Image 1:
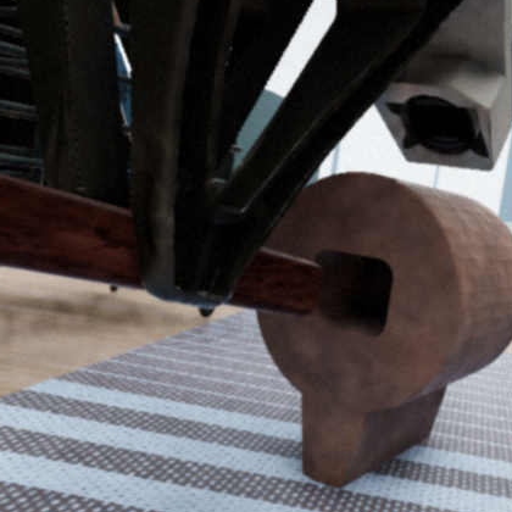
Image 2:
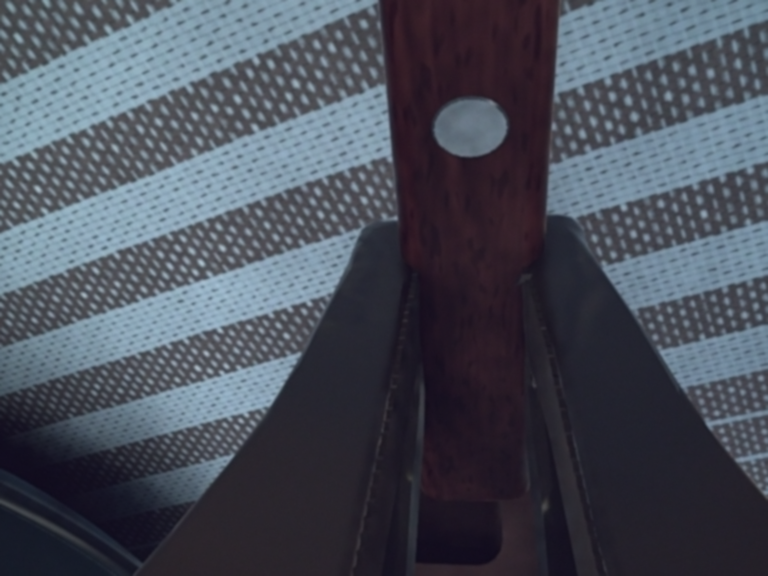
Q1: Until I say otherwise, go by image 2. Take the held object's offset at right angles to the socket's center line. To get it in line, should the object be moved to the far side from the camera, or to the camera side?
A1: To the far side from the camera, 0.8 mm.

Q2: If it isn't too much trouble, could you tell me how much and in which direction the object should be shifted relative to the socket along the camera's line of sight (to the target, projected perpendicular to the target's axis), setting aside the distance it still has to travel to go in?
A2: 0.8 mm away from the camera

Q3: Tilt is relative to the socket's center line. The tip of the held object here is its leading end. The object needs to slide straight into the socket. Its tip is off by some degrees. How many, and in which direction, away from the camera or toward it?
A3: 10 degrees, away from the camera.

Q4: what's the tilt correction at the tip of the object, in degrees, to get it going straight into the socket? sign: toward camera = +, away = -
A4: +10°

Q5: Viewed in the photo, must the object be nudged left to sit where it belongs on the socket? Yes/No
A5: Yes
